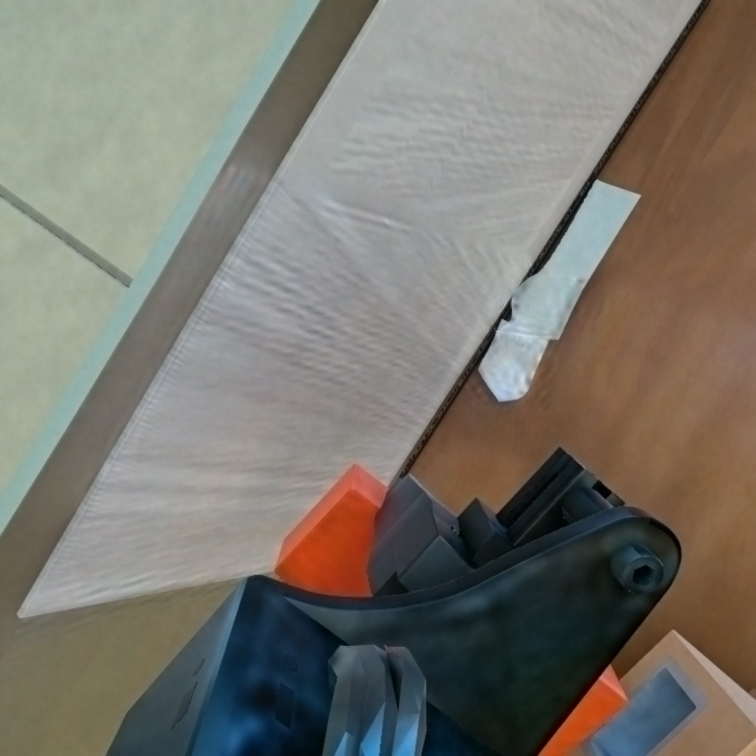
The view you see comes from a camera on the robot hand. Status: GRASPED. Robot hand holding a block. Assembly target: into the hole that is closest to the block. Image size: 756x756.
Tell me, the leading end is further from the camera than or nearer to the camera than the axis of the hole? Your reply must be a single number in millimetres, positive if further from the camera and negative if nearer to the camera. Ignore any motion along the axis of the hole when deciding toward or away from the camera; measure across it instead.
-0.5
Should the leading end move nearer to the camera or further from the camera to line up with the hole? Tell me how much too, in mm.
Further, 0.5 mm
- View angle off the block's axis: 49°
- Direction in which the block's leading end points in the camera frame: [0.76, 0.63, 0.17]
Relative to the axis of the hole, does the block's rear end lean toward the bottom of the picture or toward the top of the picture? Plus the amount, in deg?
Down, 1°
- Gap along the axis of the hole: 17.5 mm
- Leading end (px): (579, 715)
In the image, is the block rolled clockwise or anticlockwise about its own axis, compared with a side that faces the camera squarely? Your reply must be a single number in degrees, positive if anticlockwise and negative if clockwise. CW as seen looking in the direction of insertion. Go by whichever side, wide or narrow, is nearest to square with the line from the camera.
-28
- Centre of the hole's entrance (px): (640, 724)
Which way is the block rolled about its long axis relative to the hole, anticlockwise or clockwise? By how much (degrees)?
Clockwise, 7°
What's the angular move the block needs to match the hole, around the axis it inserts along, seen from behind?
7 degrees counterclockwise
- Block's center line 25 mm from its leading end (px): (508, 662)
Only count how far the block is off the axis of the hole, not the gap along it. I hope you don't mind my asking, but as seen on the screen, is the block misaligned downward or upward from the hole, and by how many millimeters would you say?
Downward, 7.9 mm
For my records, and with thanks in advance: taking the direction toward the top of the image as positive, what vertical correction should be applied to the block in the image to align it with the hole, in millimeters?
+7.9 mm
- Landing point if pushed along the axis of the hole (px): (625, 752)
